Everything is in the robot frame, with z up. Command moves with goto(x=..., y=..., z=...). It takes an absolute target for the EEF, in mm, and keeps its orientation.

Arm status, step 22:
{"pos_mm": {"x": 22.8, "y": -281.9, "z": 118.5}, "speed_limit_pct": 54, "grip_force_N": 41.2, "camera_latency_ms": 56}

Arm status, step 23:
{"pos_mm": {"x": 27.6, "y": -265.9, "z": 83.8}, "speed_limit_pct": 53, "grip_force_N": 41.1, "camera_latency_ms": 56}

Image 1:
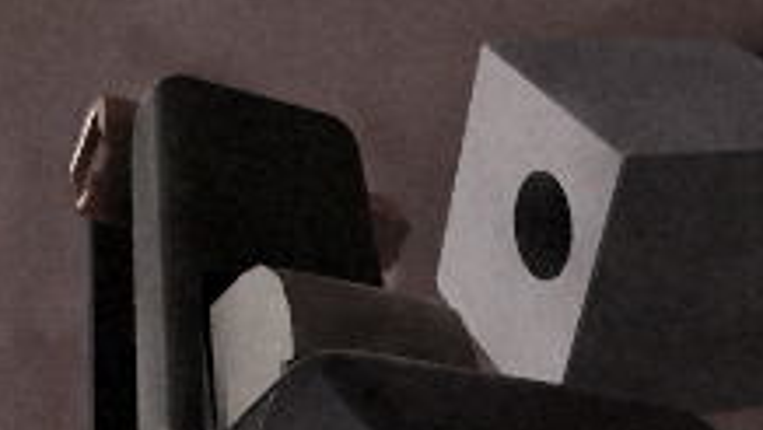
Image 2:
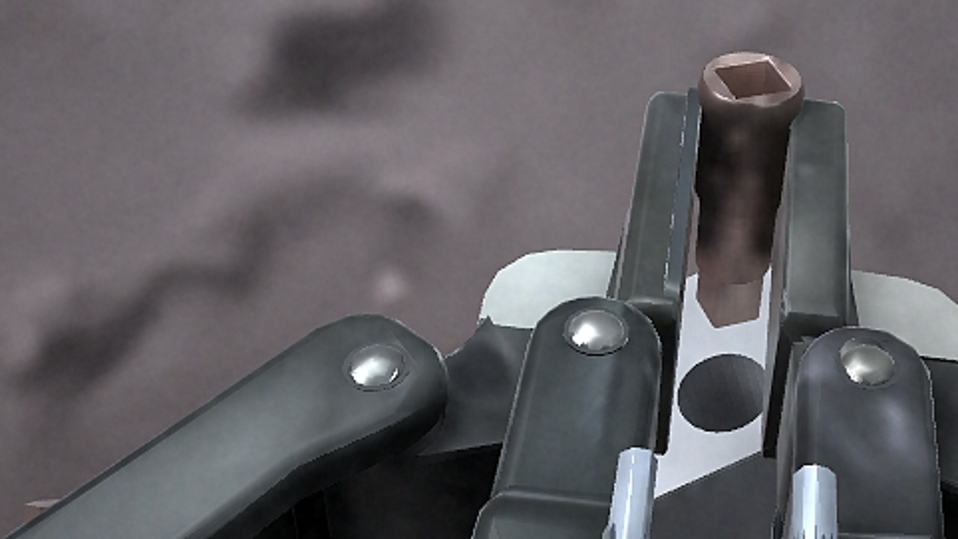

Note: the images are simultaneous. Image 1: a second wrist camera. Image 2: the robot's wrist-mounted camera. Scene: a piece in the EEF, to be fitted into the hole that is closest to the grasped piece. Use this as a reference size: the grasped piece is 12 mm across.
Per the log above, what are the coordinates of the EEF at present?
{"x": 27.6, "y": -265.9, "z": 83.8}

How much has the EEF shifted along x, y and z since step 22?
{"x": 4.8, "y": 16.0, "z": -34.7}

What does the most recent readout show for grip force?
41.1 N
